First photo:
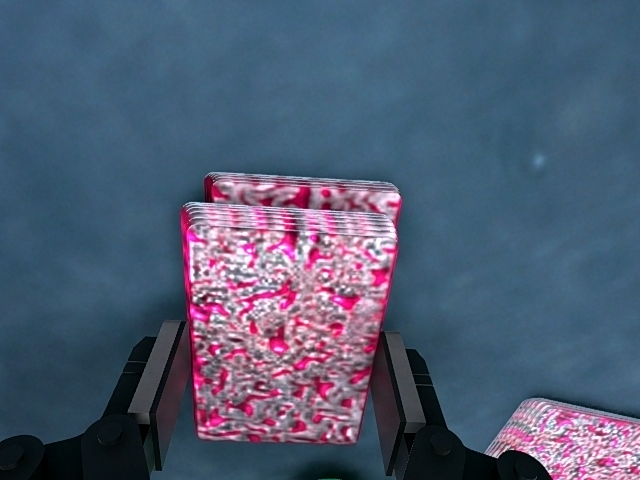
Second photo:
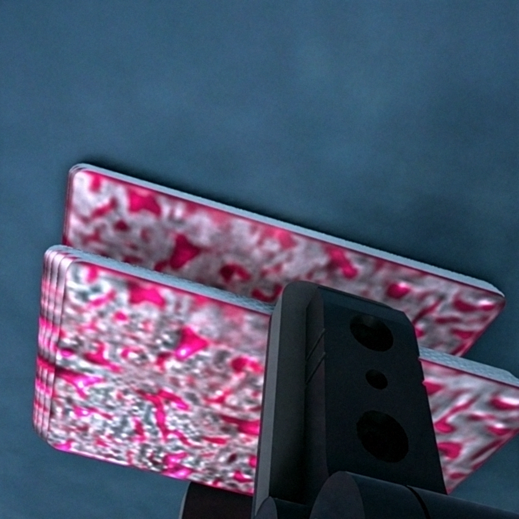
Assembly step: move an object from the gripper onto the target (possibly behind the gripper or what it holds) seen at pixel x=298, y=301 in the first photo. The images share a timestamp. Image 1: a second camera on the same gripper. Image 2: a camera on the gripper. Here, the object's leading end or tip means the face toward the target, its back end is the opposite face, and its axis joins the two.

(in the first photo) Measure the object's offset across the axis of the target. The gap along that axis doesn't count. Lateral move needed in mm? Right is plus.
5 mm
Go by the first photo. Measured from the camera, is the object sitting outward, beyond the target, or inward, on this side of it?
Outward
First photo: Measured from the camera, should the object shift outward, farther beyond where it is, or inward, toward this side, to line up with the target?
Inward
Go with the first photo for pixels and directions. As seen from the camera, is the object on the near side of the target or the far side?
far
